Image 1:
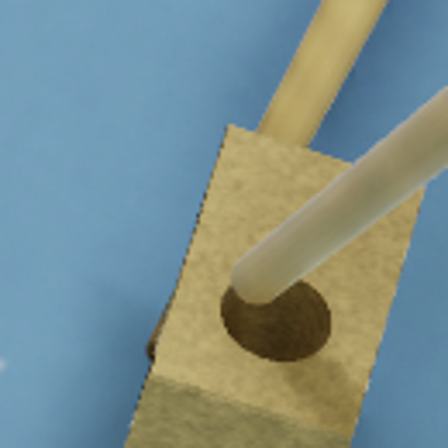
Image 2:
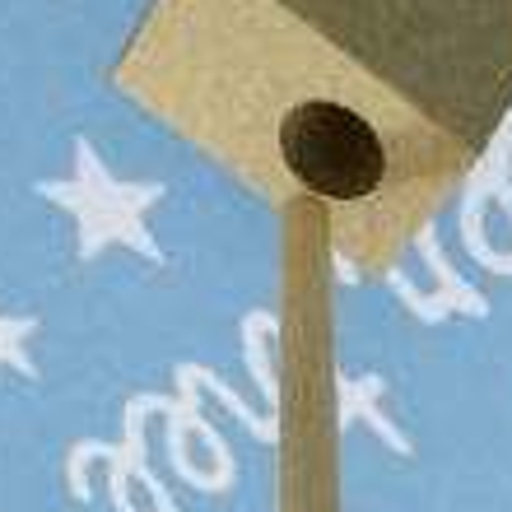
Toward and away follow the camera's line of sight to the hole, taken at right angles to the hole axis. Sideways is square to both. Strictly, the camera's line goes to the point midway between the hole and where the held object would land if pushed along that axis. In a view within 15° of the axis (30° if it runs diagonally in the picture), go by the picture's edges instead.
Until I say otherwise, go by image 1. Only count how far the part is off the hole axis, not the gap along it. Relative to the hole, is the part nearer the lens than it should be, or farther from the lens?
Nearer

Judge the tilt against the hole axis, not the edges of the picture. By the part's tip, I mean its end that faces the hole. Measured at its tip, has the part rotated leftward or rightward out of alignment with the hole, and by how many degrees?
Leftward, 13°

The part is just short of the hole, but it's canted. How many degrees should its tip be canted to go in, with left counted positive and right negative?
-13°

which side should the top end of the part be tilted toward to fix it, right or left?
left

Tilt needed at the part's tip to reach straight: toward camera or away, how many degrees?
Toward, 19°

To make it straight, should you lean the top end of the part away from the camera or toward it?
away

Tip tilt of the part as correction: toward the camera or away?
As correction, the tip should be tilted 19° toward the camera.

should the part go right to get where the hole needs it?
yes

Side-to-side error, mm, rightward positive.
-3 mm

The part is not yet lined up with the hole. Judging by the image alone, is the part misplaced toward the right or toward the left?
Toward the left
